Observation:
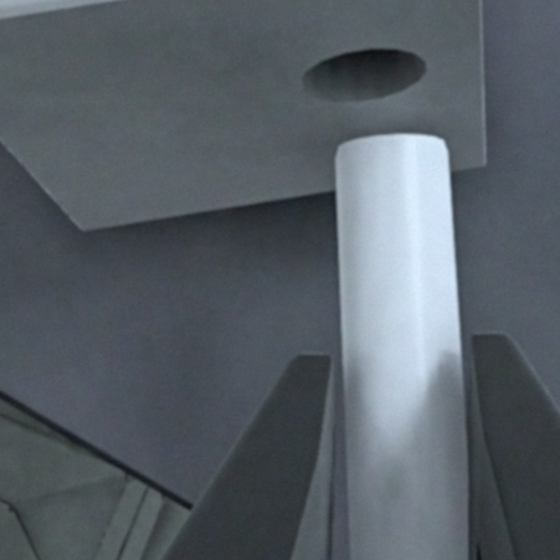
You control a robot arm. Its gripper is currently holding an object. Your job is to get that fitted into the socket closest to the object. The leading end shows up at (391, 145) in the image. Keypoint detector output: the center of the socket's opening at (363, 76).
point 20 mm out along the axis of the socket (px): (400, 327)
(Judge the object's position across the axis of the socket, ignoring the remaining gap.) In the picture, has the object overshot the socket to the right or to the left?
It has overshot to the right.
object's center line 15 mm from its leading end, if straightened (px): (418, 322)
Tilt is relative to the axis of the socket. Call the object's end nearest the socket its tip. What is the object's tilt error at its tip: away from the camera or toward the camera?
The tip is off by 9° toward the camera.
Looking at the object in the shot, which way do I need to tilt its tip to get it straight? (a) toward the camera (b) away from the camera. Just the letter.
b
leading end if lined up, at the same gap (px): (368, 106)
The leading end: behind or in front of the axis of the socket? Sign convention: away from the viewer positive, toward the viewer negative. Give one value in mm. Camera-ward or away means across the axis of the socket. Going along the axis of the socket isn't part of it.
+9.3
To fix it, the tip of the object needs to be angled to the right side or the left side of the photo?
It needs to be angled to the left side.
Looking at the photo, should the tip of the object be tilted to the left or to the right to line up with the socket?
To the left.
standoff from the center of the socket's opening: 2.6 mm
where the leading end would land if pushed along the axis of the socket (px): (387, 116)
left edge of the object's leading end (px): (335, 148)
